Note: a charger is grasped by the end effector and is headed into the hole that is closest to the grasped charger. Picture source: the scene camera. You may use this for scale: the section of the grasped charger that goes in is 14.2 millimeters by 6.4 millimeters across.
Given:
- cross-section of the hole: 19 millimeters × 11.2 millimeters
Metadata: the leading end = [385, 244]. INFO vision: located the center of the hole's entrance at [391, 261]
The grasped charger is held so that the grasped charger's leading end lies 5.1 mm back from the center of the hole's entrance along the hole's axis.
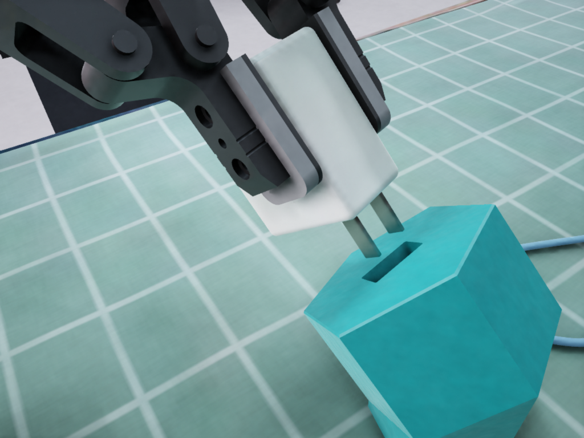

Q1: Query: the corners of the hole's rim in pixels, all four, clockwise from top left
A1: [360, 278], [405, 241], [423, 243], [376, 283]

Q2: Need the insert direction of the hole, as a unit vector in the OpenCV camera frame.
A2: [0.58, 0.80, 0.15]

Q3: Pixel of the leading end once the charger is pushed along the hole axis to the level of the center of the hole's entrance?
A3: [394, 257]

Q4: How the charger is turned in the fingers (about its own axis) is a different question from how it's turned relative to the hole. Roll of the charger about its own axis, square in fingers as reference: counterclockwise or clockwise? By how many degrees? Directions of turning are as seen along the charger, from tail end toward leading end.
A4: Counterclockwise, 1°

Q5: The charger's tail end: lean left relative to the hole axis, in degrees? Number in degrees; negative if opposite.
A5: -2

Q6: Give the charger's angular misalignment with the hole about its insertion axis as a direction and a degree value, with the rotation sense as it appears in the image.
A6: anticlockwise 19 deg

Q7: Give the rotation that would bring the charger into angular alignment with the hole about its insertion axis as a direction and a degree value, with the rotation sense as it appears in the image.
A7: clockwise 19 deg

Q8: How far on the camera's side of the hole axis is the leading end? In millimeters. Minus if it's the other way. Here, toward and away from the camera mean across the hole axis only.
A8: -1.1

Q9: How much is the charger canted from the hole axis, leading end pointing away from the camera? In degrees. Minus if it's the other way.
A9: 3
